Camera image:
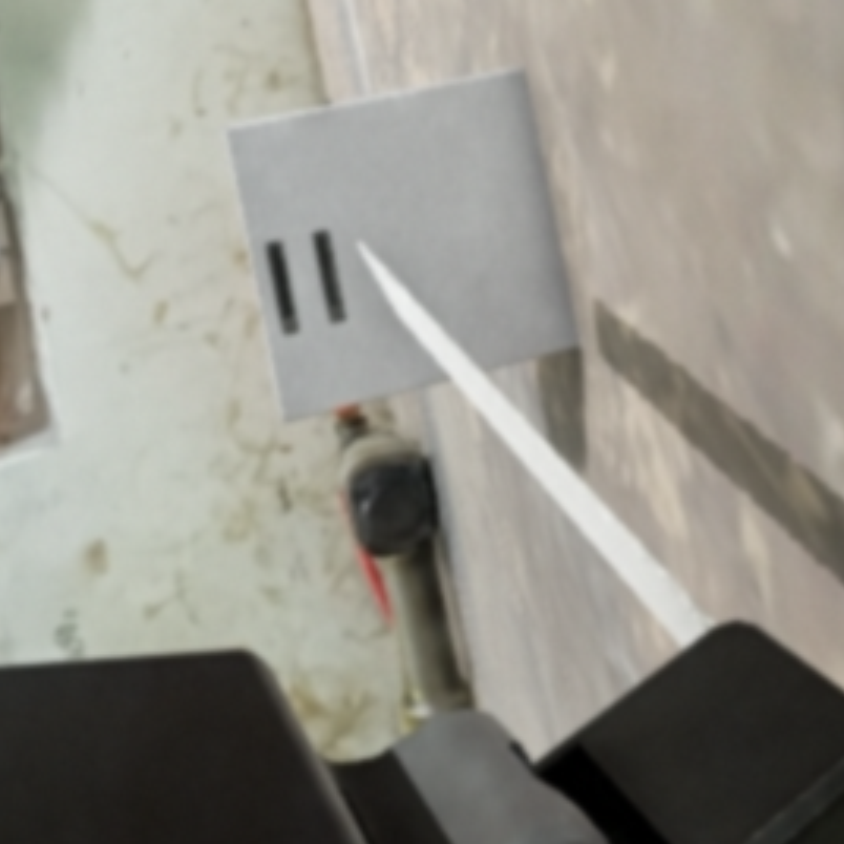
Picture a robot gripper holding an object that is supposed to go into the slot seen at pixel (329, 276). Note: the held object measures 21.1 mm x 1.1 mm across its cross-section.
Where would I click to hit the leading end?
(378, 277)
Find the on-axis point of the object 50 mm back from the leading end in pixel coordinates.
(446, 353)
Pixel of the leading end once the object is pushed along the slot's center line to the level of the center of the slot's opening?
(363, 262)
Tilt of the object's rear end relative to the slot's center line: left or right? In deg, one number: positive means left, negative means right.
-7
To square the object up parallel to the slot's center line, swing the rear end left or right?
left
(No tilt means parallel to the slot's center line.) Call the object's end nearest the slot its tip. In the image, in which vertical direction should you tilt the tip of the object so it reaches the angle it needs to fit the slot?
Down
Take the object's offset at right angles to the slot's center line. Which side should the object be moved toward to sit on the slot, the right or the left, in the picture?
left
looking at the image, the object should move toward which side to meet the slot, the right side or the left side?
the left side
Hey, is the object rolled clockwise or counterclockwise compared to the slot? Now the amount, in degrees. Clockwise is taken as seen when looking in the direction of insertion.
counterclockwise, 19°
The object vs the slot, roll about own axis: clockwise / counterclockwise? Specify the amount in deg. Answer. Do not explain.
counterclockwise, 19°
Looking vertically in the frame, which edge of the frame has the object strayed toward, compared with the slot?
The top edge
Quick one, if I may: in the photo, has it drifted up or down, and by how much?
Up, 3.5 mm
